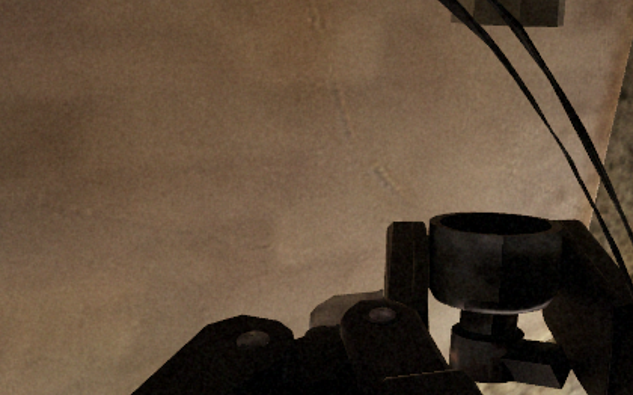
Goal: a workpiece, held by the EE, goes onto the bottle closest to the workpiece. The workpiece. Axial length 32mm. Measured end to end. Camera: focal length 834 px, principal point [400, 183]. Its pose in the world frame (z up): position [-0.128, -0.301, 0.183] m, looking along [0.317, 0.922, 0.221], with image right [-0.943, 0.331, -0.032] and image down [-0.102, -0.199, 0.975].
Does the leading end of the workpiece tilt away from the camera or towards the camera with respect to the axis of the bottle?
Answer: Away
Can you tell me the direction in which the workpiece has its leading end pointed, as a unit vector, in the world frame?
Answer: [0.00, 0.05, -1.00]
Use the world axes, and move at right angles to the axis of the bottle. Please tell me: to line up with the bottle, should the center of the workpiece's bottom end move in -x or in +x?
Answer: -x
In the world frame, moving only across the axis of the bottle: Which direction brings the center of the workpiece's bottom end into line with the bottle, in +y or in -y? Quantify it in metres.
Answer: -y, 0.0046 m
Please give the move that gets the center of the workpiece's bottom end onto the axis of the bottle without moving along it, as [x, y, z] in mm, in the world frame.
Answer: [-1.0, -4.6, 0.0]
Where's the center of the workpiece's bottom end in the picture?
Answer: [495, 220]
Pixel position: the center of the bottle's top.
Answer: [507, 24]
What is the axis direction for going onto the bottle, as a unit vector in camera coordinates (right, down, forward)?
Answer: [0.03, -0.97, -0.22]
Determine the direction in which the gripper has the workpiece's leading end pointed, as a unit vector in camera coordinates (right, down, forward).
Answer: [0.05, -0.98, -0.17]
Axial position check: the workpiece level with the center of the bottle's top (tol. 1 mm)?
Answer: No
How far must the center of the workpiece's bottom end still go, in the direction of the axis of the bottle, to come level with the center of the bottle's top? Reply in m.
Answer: 0.0370 m
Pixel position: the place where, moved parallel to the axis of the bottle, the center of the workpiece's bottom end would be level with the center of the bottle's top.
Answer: [507, 23]
